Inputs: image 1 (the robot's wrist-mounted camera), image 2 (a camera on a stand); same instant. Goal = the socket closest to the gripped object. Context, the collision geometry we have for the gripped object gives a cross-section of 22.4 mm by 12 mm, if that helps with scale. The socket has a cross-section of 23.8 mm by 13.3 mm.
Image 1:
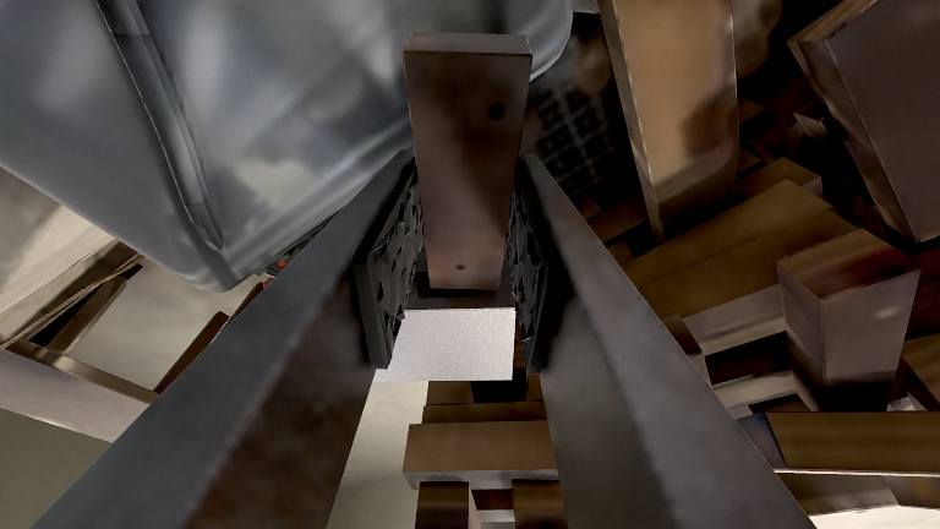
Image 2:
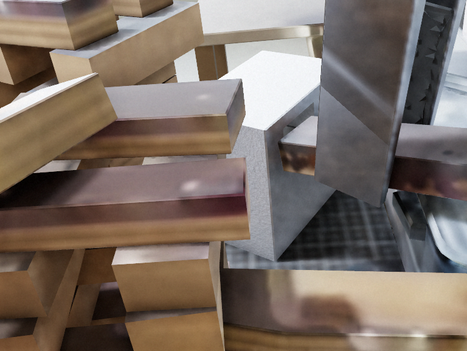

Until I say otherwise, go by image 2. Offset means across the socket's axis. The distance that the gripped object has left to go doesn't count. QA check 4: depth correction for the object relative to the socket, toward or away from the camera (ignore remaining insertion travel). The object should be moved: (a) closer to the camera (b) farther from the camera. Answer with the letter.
b
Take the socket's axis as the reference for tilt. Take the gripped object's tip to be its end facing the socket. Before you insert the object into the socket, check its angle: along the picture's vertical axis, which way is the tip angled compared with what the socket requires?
Down
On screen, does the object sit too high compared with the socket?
No
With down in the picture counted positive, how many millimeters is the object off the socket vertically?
4.7 mm
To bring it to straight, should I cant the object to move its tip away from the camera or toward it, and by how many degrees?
Tip toward the camera, 8.5°
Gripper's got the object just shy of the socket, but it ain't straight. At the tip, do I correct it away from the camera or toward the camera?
Toward
